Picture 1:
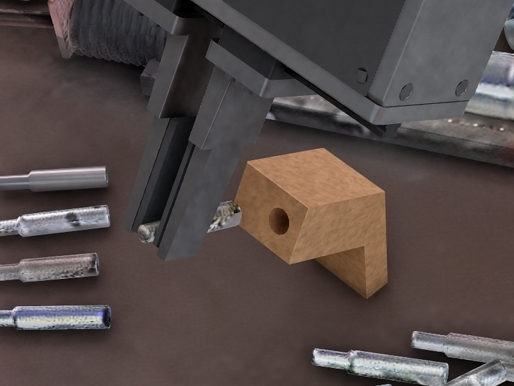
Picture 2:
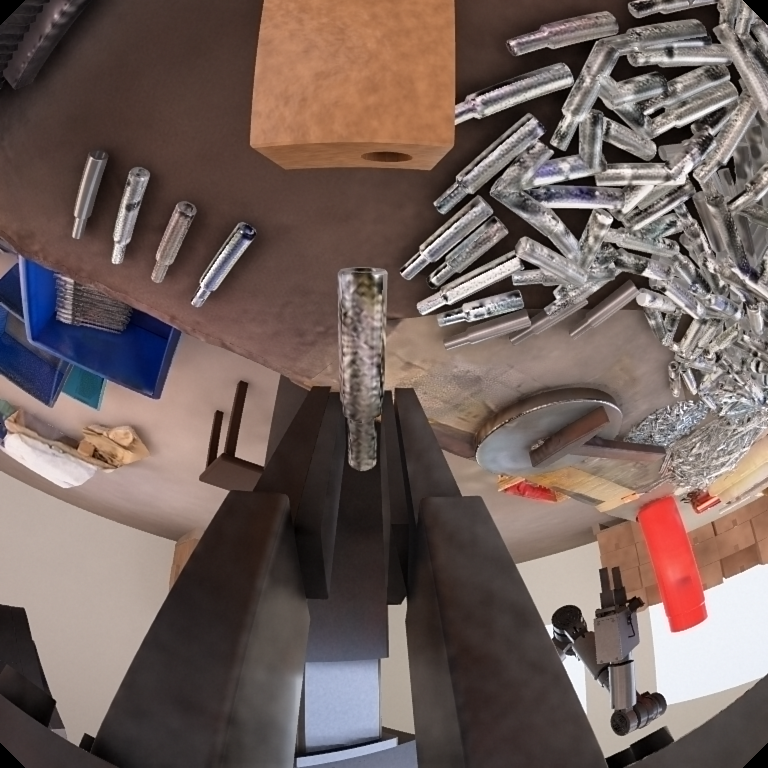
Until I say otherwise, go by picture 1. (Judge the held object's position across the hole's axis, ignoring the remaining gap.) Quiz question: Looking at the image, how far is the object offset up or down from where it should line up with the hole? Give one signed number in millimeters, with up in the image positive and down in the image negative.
+6.1 mm
